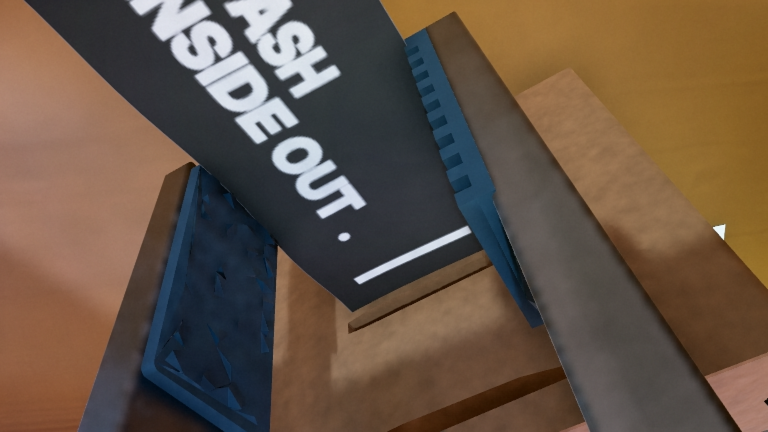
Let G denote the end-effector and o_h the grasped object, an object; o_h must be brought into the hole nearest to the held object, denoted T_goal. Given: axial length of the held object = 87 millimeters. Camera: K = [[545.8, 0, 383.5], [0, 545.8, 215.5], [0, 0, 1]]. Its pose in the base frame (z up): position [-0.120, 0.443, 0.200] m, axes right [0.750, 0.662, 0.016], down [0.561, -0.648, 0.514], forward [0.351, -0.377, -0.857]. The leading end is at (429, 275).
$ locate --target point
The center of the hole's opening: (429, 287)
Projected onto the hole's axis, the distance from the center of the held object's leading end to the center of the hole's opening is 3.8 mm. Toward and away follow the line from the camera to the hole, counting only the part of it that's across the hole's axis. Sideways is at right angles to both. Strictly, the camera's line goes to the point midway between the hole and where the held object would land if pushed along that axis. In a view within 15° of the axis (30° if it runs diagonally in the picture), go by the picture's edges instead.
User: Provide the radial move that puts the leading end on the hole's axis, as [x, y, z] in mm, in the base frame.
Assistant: [-0.6, -1.6, 0.0]
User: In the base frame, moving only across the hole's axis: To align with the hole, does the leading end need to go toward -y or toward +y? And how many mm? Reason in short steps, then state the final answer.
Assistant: Move to the right ≈ -1.6 mm, along [0.24, 0.92, -0.31]
Move further from the camera ≈ 0.5 mm, along [-0.28, -0.24, -0.93]
y: -1.6 × 0.92 + 0.5 × -0.24 = -1.6 mm
=> -y, 1.6 mm
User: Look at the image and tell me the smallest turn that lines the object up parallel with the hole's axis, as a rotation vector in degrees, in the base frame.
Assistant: [-1, -4, 1]
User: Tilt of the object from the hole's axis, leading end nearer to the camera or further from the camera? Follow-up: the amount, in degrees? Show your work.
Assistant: Leading end at (429, 275)
50 mm back along its center line: (302, 115)
If it were straight, that would be at (297, 106)
The difference has a component of 9.3 px nearer to the camera
At about 2.6 px/mm, that's 9.3 / 2.6 = 3.6 mm
Its tail end leans asin(3.6 / 50) = 4° that way, so its leading end points further from the camera
=> Further, 4°
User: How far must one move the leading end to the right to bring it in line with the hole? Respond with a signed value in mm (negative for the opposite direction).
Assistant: -1.6
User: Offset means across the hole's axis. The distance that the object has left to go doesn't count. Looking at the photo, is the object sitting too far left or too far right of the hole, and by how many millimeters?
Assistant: Too far right, 1.6 mm
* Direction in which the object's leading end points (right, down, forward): [0.46, 0.58, 0.67]
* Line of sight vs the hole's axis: 43°
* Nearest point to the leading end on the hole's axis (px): (422, 278)
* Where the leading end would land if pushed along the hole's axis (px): (436, 284)
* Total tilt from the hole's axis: 4°
